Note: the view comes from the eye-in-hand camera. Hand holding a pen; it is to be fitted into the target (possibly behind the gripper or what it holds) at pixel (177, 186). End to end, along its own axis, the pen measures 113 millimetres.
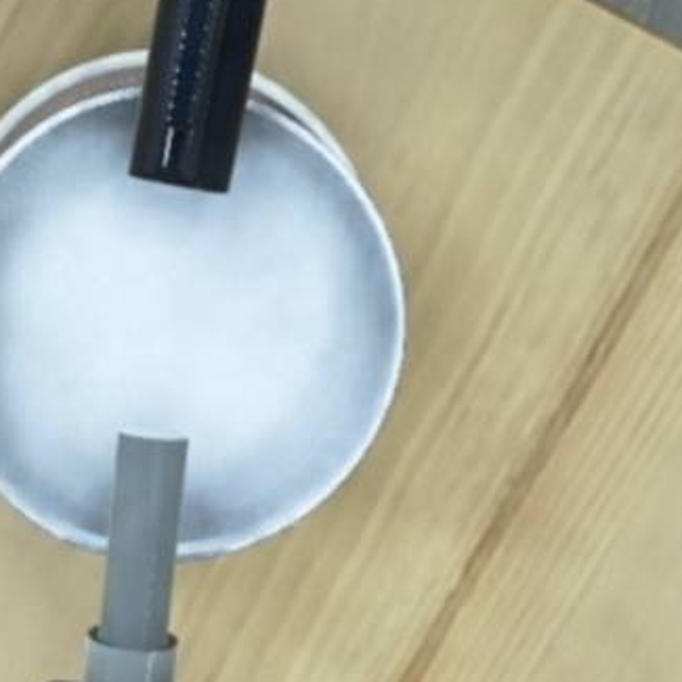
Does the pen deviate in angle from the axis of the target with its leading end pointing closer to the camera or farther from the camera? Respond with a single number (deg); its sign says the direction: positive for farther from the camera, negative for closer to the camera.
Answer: 2
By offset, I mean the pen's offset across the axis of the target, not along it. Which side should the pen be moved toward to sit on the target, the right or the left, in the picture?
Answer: left
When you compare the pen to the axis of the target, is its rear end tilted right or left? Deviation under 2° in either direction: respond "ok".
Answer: Right
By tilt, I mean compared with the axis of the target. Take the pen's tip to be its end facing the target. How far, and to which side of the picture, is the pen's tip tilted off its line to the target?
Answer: 5° to the left
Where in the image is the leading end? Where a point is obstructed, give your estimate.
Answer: (153, 433)
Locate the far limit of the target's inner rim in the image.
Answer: (177, 186)
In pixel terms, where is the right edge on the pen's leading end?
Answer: (189, 437)
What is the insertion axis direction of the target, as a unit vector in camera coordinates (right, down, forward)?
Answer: [0.18, -0.95, -0.26]
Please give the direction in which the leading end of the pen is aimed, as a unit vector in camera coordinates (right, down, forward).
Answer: [0.10, -0.97, -0.24]
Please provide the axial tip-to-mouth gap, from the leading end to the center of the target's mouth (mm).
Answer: 29.7 mm
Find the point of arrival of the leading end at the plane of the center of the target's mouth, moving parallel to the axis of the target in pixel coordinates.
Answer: (199, 190)
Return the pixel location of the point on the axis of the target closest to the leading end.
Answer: (133, 426)
